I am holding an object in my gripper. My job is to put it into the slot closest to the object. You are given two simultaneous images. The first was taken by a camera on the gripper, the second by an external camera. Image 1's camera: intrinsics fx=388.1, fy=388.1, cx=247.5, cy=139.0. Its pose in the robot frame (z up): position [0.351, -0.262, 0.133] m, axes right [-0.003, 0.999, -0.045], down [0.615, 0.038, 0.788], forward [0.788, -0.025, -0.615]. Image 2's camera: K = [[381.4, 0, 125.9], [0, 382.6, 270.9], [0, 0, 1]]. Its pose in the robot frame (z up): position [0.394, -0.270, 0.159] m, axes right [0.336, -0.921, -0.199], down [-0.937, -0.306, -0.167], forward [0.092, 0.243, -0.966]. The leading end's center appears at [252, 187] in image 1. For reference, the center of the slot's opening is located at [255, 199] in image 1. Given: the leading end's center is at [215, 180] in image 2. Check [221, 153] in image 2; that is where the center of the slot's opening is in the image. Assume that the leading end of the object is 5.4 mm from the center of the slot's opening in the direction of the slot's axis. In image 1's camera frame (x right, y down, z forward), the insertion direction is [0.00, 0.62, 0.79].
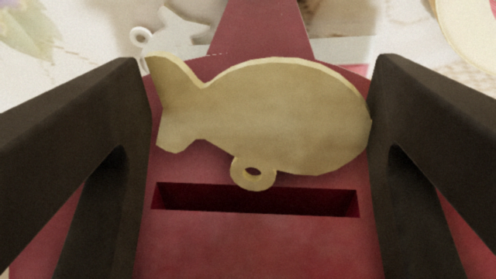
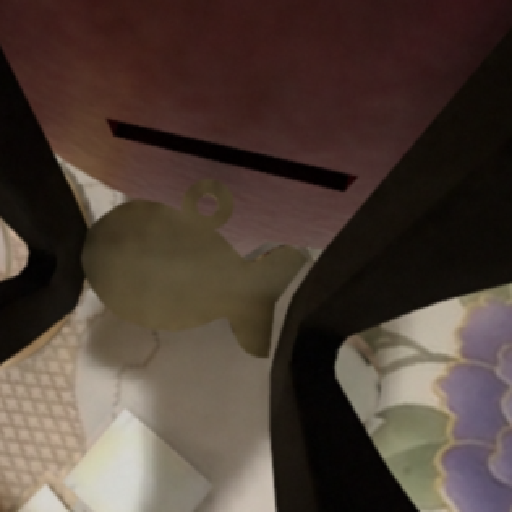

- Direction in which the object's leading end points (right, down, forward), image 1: [-0.01, 0.78, 0.62]
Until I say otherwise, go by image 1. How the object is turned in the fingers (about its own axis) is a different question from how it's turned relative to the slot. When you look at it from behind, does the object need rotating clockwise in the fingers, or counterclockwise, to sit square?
counterclockwise
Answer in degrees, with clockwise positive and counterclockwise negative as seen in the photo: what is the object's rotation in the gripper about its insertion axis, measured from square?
+10°
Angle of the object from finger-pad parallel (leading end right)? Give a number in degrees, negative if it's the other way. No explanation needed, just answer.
-2
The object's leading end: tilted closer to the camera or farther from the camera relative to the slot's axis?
Closer
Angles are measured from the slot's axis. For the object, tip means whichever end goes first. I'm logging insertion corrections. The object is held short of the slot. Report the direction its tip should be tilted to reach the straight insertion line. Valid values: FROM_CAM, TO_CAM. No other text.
FROM_CAM
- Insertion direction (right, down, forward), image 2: [0.34, -0.94, 0.09]
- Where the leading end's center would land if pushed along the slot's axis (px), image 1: [252, 200]
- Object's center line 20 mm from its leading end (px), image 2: [182, 284]
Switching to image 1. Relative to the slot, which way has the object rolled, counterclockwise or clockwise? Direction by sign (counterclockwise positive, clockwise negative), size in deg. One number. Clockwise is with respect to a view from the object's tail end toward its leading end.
-9
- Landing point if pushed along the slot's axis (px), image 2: [224, 153]
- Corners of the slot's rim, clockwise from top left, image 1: [156, 181], [356, 189], [360, 218], [150, 209]
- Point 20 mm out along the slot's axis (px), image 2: [186, 254]
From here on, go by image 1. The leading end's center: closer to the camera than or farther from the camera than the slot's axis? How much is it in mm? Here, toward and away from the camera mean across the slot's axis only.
0.3 mm closer
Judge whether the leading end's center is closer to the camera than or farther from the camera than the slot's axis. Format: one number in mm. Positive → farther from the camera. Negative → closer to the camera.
-0.3
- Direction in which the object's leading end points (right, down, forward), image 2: [0.28, -0.95, -0.14]
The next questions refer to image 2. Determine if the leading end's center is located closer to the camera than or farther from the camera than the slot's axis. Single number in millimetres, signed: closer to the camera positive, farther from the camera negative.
+0.3
